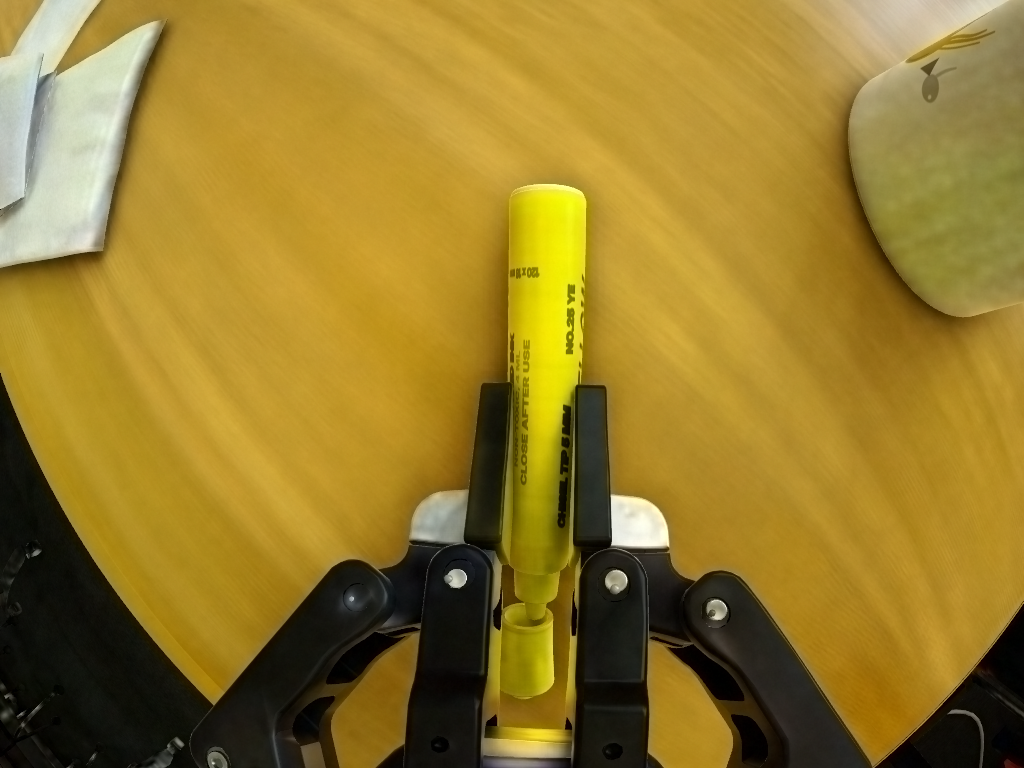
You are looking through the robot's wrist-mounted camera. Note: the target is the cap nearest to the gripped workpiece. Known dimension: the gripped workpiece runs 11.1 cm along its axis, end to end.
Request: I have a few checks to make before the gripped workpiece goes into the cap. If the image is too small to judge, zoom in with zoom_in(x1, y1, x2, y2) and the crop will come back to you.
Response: zoom_in(440, 490, 630, 680)
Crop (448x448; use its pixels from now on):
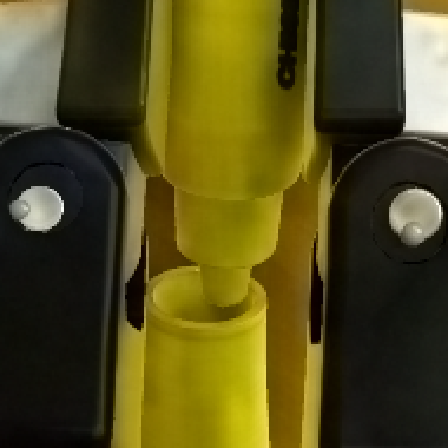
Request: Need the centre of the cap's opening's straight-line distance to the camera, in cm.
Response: 14.0 cm
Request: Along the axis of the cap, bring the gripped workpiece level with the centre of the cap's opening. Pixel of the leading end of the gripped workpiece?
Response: (222, 318)
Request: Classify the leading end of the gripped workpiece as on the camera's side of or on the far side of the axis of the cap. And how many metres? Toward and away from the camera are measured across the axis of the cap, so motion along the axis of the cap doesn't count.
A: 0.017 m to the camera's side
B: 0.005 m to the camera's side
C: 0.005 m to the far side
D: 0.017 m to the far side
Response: B
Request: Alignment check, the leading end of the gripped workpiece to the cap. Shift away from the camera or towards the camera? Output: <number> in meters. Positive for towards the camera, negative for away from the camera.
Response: -0.005
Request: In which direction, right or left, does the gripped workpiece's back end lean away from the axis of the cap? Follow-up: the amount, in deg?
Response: 0°
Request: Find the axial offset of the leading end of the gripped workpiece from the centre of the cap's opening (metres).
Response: 0.002 m
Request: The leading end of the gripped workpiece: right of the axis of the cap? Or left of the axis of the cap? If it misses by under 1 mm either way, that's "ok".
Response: right
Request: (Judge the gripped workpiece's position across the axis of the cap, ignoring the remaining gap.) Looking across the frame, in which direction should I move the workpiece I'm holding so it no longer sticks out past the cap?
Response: To the left.
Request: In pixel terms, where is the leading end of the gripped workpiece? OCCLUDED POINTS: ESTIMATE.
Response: (223, 307)
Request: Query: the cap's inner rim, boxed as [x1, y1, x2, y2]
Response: [152, 270, 255, 322]
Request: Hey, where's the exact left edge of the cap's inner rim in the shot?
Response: (152, 293)
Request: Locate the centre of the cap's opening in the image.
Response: (204, 295)
